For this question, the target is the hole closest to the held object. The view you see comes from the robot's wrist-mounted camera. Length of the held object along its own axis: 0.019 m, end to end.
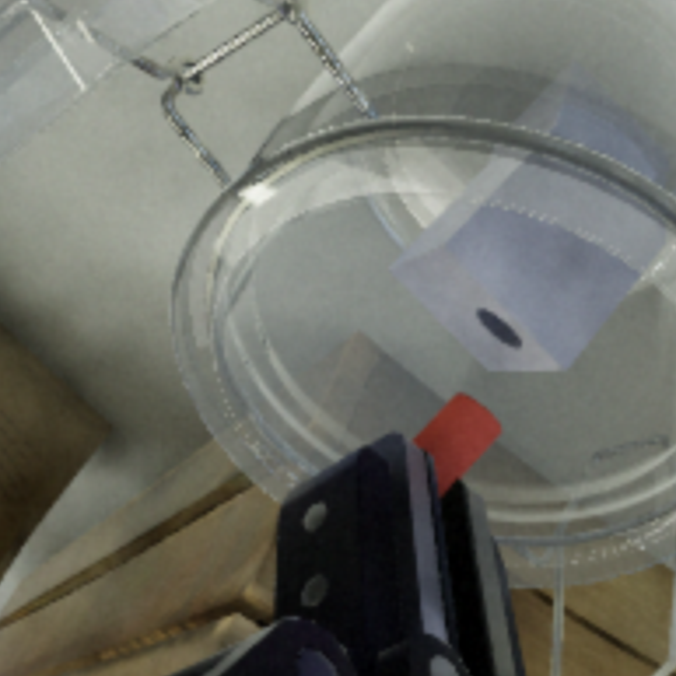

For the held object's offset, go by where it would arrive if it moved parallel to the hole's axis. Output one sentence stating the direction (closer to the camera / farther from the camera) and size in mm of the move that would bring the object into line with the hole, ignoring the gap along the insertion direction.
Move it 10.2 mm farther from the camera.

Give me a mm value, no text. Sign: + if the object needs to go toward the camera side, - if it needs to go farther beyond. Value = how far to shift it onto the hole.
-10.2

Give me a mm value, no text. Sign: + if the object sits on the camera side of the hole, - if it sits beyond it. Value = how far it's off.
10.2

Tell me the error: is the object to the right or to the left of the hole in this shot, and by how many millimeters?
To the right, 6.5 millimeters

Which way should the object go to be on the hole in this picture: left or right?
left

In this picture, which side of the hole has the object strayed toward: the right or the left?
It has strayed toward the right.
